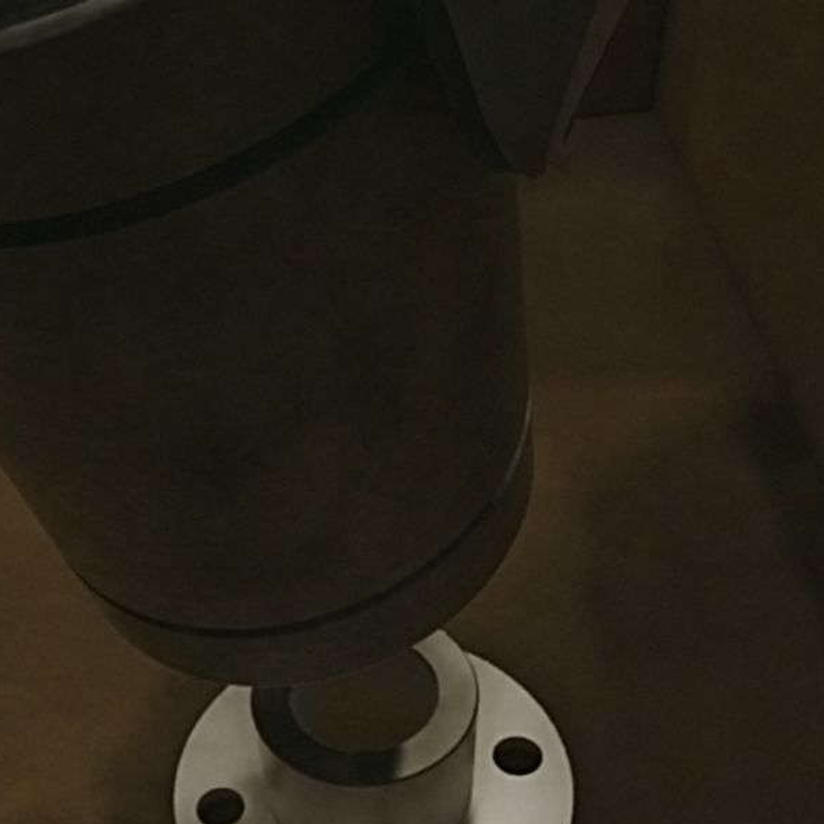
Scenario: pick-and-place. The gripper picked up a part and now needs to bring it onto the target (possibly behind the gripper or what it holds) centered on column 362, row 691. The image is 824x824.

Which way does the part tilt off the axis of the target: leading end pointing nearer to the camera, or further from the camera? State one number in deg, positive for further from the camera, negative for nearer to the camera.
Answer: 11
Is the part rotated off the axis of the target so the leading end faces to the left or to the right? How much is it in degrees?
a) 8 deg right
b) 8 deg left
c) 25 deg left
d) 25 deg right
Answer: a
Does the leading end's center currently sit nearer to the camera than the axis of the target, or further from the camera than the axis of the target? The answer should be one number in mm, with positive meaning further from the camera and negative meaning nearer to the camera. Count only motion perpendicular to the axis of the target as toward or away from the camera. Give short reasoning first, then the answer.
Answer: Leading end at (294, 484), target at (362, 691)
Gap along the axis ≈ 28.0 mm
Pushed straight on, it lands at (312, 649)
Its miss has a component of 45.9 px further from the camera
Scale that way ≈ 6.04 px/mm
Offset = 45.9 / 6.04 = 7.6 mm
Answer: 7.6
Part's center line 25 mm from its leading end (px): (237, 320)
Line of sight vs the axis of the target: 39 deg
